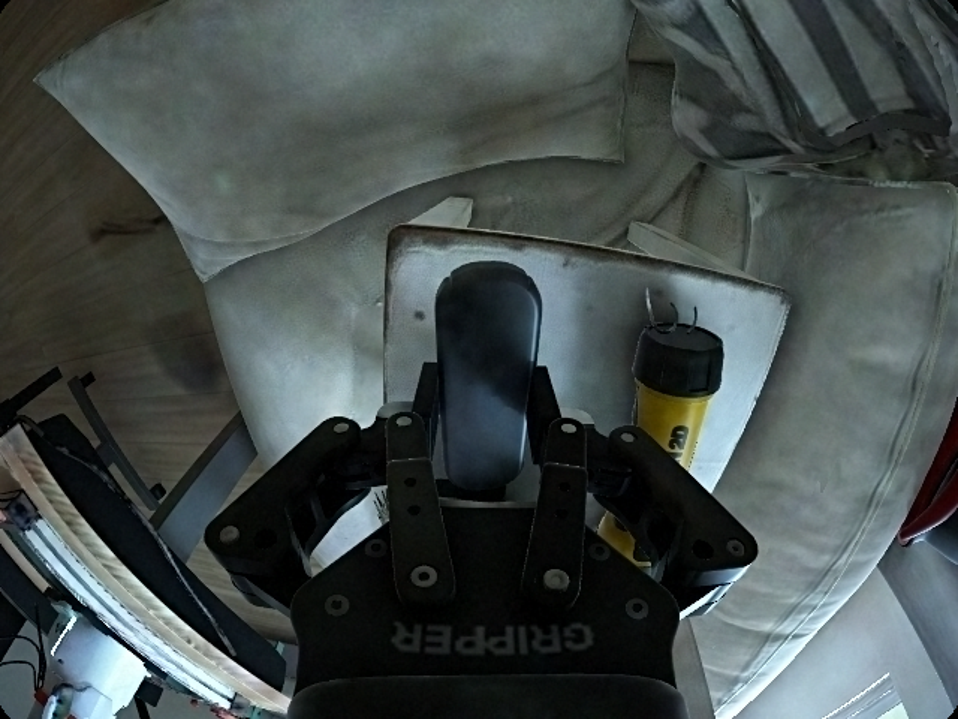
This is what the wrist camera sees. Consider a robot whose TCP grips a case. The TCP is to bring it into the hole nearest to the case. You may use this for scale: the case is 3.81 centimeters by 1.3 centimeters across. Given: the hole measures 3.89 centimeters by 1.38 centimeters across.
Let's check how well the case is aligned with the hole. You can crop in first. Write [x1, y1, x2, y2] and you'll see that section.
[310, 210, 650, 550]
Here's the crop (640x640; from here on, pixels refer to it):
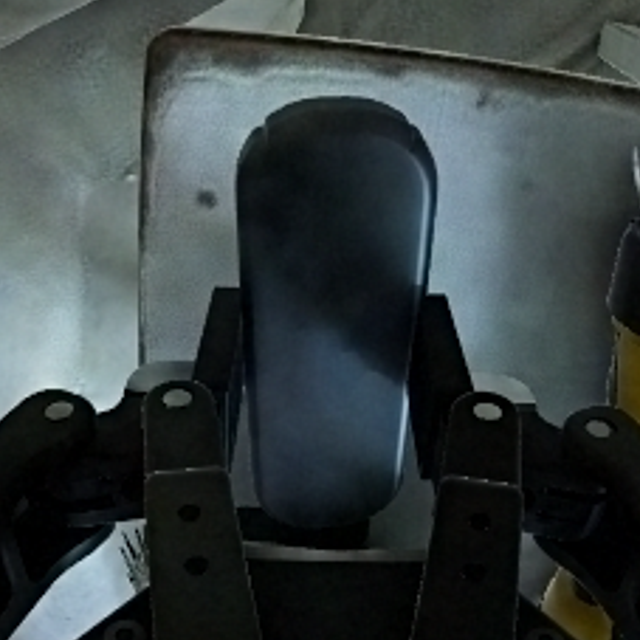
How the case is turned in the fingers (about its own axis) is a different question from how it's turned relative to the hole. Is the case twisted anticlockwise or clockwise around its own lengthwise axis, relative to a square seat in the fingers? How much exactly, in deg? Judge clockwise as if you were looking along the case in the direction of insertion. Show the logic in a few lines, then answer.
Across its leading end, its midline runs from (291,516) to (360,510)
Square in the fingers, that would run from (291,513) to (361,514)
So it's rolled about 7° anticlockwise
Final answer: anticlockwise, 7 deg
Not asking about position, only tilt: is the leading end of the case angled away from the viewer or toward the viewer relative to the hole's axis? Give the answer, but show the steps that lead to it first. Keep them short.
If it were straight, the case would be seen about 47° from end-on
It's seen about 39° from end-on
Its tail end leans 47 - 39 = 8° toward the viewer, so its leading end points away from the viewer
Final answer: away
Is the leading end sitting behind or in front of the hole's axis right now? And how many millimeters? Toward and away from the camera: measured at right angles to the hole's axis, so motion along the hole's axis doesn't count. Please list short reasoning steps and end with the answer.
Leading end at (326,513), hole at (296,525)
Gap along the axis ≈ 4.1 mm
Pushed straight in, it lands at (327,524)
Its miss has a component of 1.9 px toward the viewer
Scale that way ≈ 2.52 px/mm
Offset = 1.9 / 2.52 = 0.8 mm
Final answer: in front, 0.8 mm
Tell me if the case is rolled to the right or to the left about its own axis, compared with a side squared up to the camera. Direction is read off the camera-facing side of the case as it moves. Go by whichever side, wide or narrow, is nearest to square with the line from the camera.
right
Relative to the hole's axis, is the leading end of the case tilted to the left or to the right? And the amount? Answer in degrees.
left, 4 deg
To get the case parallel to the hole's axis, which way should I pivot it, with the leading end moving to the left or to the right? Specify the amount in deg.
right, 4 deg
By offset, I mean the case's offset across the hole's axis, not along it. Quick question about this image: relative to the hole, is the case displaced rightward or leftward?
It's displaced rightward.
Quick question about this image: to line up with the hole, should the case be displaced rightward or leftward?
It should be displaced leftward.
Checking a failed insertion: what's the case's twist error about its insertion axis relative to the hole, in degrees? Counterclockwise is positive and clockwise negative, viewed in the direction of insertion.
14°
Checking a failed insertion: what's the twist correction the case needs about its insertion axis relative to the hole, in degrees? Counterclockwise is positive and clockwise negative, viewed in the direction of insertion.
-14°
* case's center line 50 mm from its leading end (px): (331,372)
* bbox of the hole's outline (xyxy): [221, 505, 371, 547]
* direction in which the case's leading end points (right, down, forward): [-0.02, 0.83, 0.56]
